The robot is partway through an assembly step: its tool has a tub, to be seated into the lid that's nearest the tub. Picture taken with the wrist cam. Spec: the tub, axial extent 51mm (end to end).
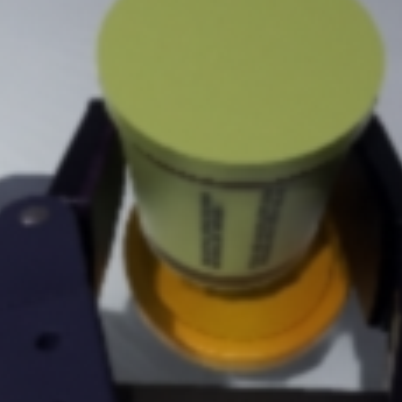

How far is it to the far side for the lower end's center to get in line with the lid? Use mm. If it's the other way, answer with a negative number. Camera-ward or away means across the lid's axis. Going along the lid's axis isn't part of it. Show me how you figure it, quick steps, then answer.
Lower end at [227, 208], lid at [237, 240]
Gap along the axis ≈ 8.2 mm
Pushed straight in, it lands at [227, 226]
Its miss has a component of 13.7 px to the far side
Scale that way ≈ 4.2 px/mm
Offset = 13.7 / 4.2 = 3.3 mm
Answer: -3.3

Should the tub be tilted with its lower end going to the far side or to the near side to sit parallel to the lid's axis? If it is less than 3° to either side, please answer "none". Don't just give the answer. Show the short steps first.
If it were straight, the tub would be seen about 28° from end-on
It's seen about 30° from end-on
Its top leans 30 - 28 = 2° to the far side, so its lower end points to the near side
Answer: none

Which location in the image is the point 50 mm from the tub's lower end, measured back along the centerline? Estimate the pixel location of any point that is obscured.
[236, 49]

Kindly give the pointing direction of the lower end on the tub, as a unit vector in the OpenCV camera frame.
[0.03, 0.68, 0.73]

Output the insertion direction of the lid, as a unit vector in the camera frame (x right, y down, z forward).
[0.05, 0.66, 0.75]

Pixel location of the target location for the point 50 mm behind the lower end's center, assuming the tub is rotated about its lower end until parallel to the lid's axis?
[231, 57]
